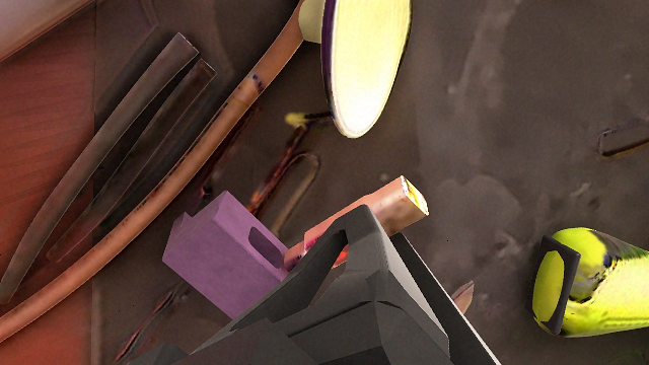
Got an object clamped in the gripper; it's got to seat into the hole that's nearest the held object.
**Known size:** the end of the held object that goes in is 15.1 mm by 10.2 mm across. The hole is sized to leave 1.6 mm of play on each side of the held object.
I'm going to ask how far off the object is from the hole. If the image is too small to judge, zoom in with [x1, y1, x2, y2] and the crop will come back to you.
[220, 90, 460, 330]
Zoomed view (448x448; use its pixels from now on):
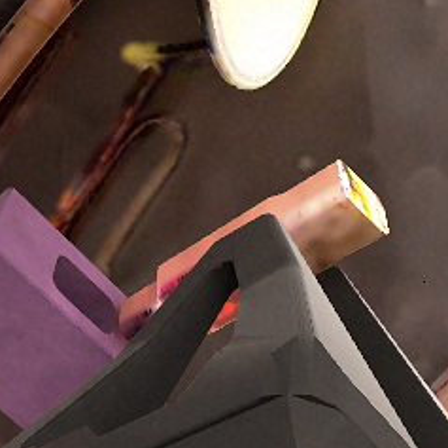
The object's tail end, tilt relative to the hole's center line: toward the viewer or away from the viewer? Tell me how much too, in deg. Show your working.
If it were straight, the object would be seen about 66° from end-on
It's seen about 55° from end-on
Its tail end leans 66 - 55 = 11° toward the viewer, so its leading end points away from the viewer
Final answer: Toward, 11°
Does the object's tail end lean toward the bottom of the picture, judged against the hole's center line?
Yes
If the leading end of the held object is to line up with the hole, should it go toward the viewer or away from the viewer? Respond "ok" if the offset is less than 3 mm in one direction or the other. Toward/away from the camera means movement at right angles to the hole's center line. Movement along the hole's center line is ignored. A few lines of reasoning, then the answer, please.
Leading end at (137, 327), hole at (85, 294)
Gap along the axis ≈ 2.7 mm
Pushed straight in, it lands at (128, 333)
Its miss has a component of 12.1 px away from the viewer
Scale that way ≈ 2.04 px/mm
Offset = 12.1 / 2.04 = 5.9 mm
Final answer: Toward
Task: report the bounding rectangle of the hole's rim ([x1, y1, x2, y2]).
[50, 250, 116, 340]
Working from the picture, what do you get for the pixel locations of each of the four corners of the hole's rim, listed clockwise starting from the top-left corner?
(59, 250), (116, 304), (111, 340), (50, 283)
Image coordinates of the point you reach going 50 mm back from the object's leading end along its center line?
(323, 217)
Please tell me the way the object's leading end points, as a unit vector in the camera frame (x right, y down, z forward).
[-0.74, 0.50, 0.45]
